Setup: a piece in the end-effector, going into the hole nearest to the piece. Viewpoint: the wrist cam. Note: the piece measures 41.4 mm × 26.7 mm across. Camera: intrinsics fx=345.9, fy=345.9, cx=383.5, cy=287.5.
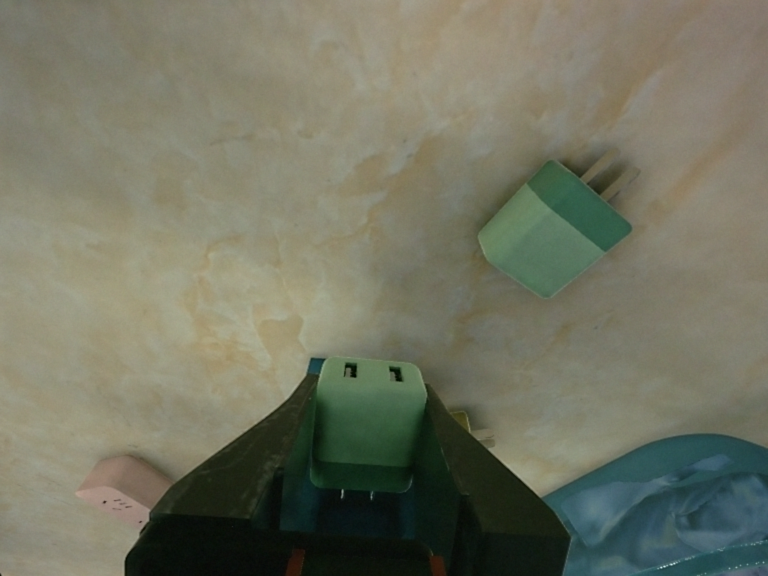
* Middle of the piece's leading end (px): [357, 498]
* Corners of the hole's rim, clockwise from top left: [319, 467], [405, 474], [407, 540], [307, 533]
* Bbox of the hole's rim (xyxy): [307, 467, 407, 540]
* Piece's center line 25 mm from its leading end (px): [363, 450]
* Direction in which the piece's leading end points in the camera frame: [-0.12, 0.96, 0.24]
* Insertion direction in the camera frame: [-0.10, 0.81, 0.58]
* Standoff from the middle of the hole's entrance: 6.8 mm
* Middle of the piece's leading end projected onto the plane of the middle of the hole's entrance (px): [356, 505]
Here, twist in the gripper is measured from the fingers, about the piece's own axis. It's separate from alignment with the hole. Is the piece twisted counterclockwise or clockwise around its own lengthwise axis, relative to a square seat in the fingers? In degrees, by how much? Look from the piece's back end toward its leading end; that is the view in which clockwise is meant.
1° counterclockwise
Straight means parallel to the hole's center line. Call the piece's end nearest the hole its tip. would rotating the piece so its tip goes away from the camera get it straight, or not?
yes
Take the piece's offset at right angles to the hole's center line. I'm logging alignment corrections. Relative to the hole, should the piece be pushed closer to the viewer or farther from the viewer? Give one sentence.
It should be pushed farther from the viewer.
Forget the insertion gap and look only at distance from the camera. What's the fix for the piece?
Move it away from the camera.
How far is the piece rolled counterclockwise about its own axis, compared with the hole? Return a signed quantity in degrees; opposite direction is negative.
+2
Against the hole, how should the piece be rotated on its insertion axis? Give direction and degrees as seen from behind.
Clockwise 2°
